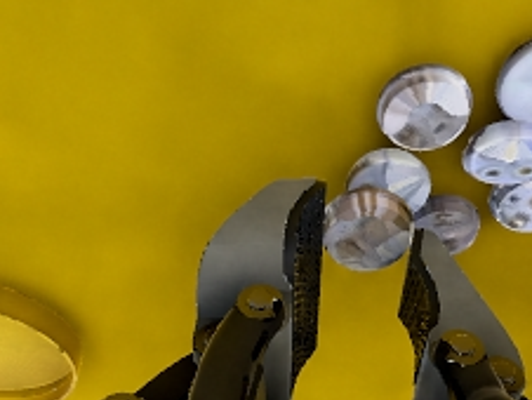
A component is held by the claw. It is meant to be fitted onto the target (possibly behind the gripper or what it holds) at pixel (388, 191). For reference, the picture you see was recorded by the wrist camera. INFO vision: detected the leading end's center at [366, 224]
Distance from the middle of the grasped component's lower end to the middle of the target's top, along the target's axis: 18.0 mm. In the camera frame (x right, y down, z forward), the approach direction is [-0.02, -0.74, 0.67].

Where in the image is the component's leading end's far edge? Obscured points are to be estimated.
[371, 259]
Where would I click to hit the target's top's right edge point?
[431, 186]
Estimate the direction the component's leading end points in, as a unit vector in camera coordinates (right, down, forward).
[-0.01, -0.63, 0.78]
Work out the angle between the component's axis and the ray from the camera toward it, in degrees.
38.1
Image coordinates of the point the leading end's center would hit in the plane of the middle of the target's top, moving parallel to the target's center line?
[361, 180]
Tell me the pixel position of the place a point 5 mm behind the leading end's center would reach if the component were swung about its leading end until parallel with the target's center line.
[367, 238]
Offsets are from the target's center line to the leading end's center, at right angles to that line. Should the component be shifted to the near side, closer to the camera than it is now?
No
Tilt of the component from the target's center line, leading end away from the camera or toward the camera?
Away
